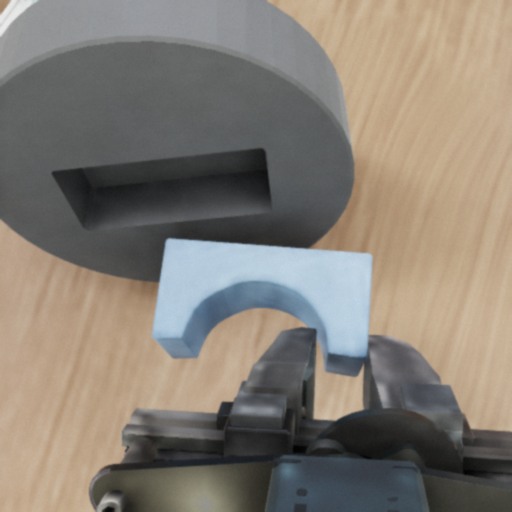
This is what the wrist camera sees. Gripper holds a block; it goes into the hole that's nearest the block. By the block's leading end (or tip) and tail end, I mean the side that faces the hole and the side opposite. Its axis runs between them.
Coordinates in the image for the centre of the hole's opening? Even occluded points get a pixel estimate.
(167, 193)
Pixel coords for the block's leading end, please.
(269, 262)
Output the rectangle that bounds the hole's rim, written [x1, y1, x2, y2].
[46, 147, 276, 231]
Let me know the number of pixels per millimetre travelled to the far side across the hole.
2.0
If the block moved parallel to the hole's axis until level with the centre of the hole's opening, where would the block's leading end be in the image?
(267, 218)
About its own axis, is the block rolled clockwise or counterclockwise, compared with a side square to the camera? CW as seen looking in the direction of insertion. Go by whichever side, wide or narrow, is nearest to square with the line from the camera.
counterclockwise
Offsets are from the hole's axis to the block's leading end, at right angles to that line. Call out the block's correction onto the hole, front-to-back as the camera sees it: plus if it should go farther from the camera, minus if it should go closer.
-12.6 mm
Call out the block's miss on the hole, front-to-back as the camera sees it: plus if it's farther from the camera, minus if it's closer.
+12.6 mm
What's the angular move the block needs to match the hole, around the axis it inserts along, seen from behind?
2 degrees counterclockwise
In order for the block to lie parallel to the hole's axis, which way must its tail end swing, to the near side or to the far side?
near side
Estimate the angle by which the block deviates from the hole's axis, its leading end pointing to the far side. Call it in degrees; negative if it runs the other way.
-12
